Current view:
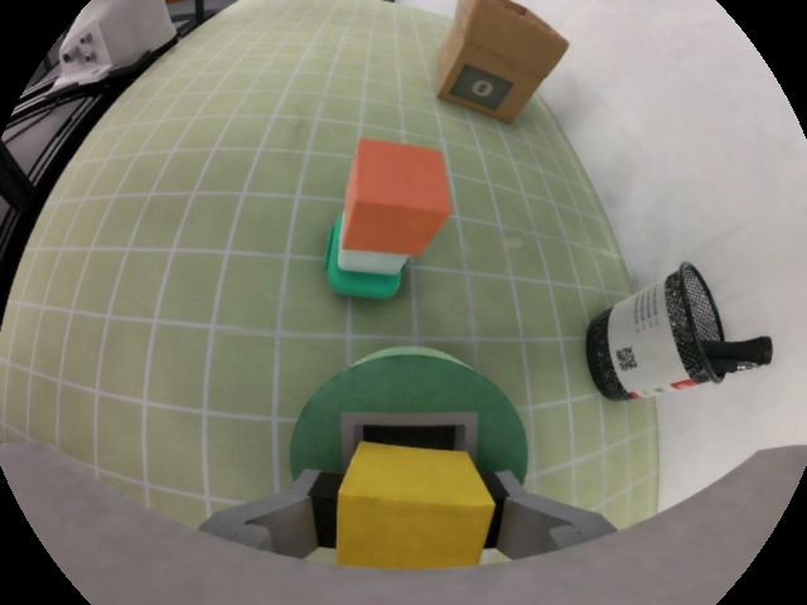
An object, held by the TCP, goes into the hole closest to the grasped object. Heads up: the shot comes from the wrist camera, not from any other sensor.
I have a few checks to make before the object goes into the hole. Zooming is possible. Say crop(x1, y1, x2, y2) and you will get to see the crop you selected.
crop(270, 405, 470, 605)
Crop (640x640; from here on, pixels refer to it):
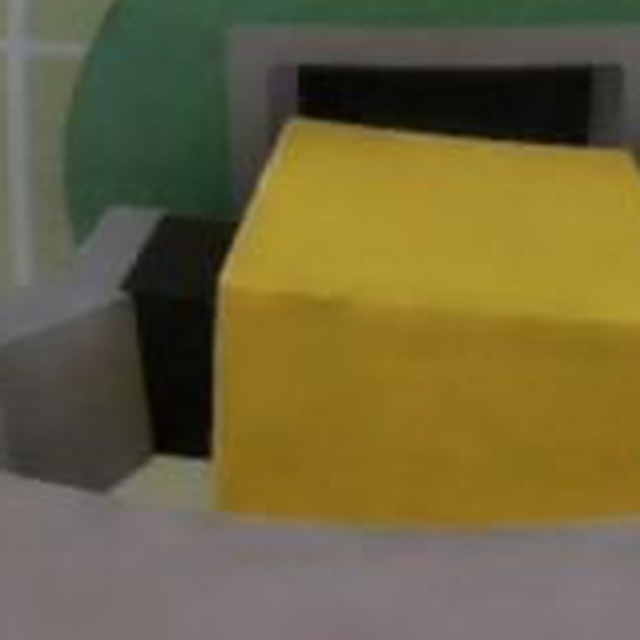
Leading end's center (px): (439, 282)
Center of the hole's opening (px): (443, 227)
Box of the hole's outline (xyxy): [264, 61, 626, 359]
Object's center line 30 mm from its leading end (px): (435, 469)
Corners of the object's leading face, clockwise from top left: (286, 112), (632, 146), (575, 416), (264, 386)
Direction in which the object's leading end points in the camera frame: [0.02, 0.10, 1.00]

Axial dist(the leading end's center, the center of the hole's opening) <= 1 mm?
Yes
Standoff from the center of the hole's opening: 1 mm
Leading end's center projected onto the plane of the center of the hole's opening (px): (439, 279)

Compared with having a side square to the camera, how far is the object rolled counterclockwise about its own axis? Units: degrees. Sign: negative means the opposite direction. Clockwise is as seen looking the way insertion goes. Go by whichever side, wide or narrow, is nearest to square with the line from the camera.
-6

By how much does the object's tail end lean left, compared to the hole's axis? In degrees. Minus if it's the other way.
0

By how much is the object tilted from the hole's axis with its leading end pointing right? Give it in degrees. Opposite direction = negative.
0

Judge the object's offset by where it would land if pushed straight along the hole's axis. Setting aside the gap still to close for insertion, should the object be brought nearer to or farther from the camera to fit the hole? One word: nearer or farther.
nearer

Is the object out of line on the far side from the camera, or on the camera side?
On the far side from the camera, 6 mm.

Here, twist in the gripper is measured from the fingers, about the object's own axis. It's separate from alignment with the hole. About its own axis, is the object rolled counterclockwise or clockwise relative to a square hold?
Clockwise

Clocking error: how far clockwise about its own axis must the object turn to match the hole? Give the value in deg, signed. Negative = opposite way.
-6

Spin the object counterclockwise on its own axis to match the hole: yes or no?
Yes
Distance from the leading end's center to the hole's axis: 6 mm
